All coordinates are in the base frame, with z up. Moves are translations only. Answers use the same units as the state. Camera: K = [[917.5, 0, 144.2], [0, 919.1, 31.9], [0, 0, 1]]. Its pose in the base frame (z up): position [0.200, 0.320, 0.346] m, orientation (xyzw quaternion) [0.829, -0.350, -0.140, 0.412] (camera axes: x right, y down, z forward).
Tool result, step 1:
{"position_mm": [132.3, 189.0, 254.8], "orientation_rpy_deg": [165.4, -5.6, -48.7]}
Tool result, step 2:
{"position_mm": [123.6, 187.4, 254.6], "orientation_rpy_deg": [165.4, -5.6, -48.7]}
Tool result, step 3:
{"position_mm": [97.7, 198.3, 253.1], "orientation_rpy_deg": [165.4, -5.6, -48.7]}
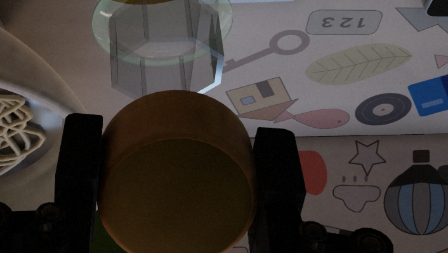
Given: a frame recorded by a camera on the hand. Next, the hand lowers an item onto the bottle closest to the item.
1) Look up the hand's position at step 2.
[123.6, 187.4, 254.6]
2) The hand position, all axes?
[97.7, 198.3, 253.1]
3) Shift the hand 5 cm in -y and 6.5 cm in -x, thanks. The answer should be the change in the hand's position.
[-65.0, -50.0, 0.0]
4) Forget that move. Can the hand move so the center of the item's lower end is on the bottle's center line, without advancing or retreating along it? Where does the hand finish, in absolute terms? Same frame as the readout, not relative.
[97.9, 198.6, 253.1]
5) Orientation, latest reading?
[165.4, -5.6, -48.7]
